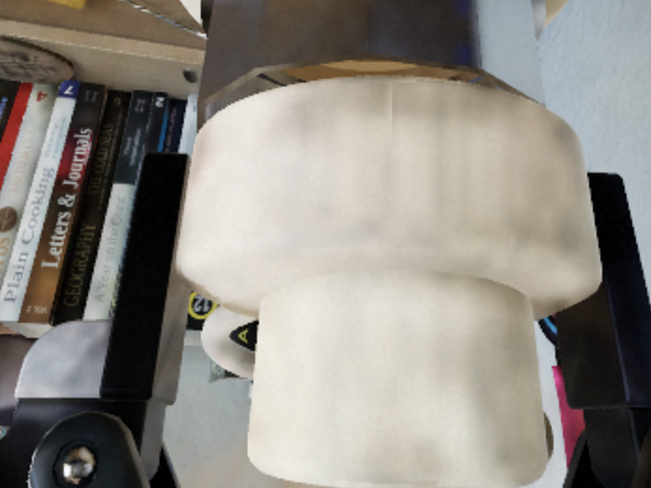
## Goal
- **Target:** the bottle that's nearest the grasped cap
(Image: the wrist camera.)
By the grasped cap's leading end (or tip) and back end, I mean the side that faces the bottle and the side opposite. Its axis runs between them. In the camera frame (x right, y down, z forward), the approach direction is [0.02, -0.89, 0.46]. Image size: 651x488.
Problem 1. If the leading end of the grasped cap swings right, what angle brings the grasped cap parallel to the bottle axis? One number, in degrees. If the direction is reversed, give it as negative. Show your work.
Leading end at [384, 162]
30 mm back along its center line: [383, 332]
If it were straight, that would be at [385, 331]
The difference has a component of 1.6 px left
At about 6.01 px/mm, that's 1.6 / 6.01 = 0.3 mm
Its back end leans asin(0.3 / 30) = 1° that way, so its leading end points right
=> -1
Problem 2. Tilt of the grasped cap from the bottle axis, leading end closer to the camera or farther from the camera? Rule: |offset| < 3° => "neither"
neither
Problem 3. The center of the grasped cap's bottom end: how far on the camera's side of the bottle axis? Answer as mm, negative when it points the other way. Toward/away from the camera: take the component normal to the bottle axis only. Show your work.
Leading end at [384, 162], bottle at [368, 144]
Gap along the axis ≈ 1.6 mm
Pushed straight on, it lands at [384, 155]
Its miss has a component of 11.0 px farther from the camera
Scale that way ≈ 2.07 px/mm
Offset = 11.0 / 2.07 = 5.3 mm
=> -5.3
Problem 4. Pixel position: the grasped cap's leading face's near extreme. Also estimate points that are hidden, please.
[387, 71]
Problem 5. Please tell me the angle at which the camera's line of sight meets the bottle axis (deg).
67°
